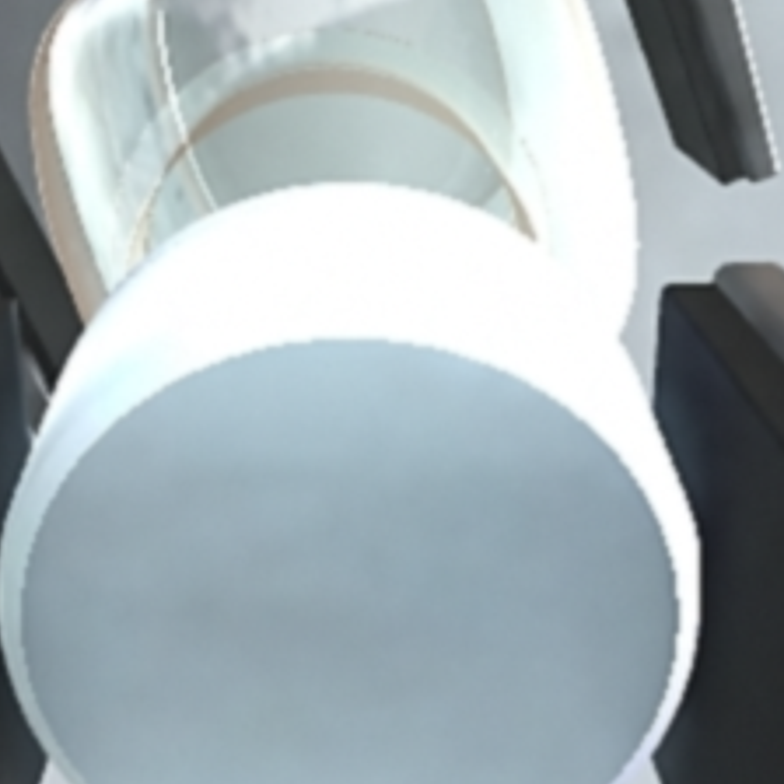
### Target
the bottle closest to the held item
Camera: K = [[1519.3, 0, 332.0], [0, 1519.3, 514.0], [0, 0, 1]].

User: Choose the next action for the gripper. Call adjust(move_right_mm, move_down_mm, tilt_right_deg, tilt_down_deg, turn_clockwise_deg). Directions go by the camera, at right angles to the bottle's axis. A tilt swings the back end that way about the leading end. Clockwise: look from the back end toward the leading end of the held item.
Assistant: adjust(-0.7, -4.7, 1, -7, 0)
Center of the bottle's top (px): (334, 311)
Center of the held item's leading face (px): (348, 469)
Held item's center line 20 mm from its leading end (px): (348, 639)
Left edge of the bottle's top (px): (119, 312)
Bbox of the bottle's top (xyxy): [122, 92, 547, 510]
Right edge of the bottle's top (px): (548, 311)
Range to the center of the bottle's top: 11.8 cm
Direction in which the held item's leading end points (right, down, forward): [0.01, -0.47, 0.88]
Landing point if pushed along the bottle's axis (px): (343, 370)
